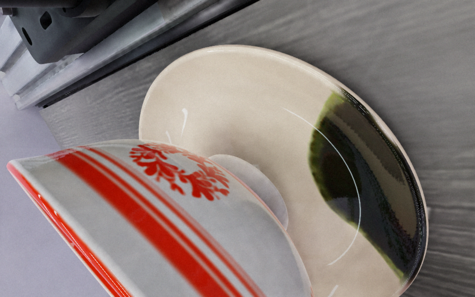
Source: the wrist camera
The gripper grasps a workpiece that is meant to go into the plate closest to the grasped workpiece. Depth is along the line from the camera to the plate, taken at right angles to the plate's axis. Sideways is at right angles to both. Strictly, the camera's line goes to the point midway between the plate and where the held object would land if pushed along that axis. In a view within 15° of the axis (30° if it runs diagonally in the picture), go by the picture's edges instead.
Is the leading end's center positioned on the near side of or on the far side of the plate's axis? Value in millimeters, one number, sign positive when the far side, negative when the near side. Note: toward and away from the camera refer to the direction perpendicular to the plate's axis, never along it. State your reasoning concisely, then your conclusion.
Leading end at (242, 196), plate at (240, 204)
Gap along the axis ≈ 4.3 mm
Pushed straight in, it lands at (247, 191)
Its miss has a component of 14.2 px to the near side
Scale that way ≈ 1.28 px/mm
Offset = 14.2 / 1.28 = 11.1 mm
=> -11.1
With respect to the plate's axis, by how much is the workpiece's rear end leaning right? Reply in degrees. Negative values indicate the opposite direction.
0
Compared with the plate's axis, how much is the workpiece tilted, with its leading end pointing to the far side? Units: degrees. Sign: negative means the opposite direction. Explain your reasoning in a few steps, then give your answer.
If it were straight, the workpiece would be seen about 50° from end-on
It's seen about 58° from end-on
Its rear end leans 58 - 50 = 8° to the far side, so its leading end points to the near side
=> -8
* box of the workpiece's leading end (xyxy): [204, 152, 289, 235]
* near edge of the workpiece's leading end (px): (264, 171)
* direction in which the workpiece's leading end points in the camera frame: [0.58, -0.51, 0.64]
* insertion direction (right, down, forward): [0.53, -0.43, 0.73]
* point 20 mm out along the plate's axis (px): (217, 231)
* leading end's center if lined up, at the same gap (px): (236, 209)
